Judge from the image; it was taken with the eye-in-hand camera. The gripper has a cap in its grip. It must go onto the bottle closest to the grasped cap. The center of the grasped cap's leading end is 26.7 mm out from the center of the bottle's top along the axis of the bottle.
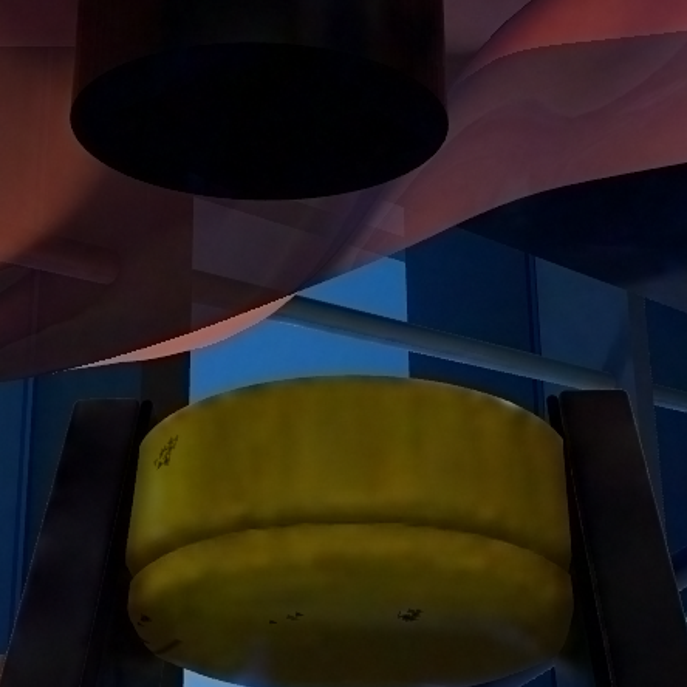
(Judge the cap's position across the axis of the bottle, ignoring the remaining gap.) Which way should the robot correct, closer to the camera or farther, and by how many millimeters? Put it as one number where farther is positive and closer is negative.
-17.9 mm
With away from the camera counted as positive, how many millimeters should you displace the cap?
-17.9 mm
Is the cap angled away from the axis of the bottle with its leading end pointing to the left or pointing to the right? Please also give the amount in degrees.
1° right
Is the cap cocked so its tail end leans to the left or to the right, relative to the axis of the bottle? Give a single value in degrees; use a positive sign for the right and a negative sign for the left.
-1
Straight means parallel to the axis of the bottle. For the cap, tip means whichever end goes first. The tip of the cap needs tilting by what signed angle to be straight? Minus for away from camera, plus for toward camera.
+17°
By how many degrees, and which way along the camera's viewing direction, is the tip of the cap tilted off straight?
17° away from the camera
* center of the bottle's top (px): (261, 134)
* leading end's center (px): (352, 477)
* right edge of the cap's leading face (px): (567, 480)
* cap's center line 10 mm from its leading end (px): (352, 584)
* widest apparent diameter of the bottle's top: 379 px
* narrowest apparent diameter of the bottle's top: 158 px
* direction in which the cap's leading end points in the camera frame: [0.01, -0.83, 0.56]
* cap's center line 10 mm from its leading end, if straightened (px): (353, 589)
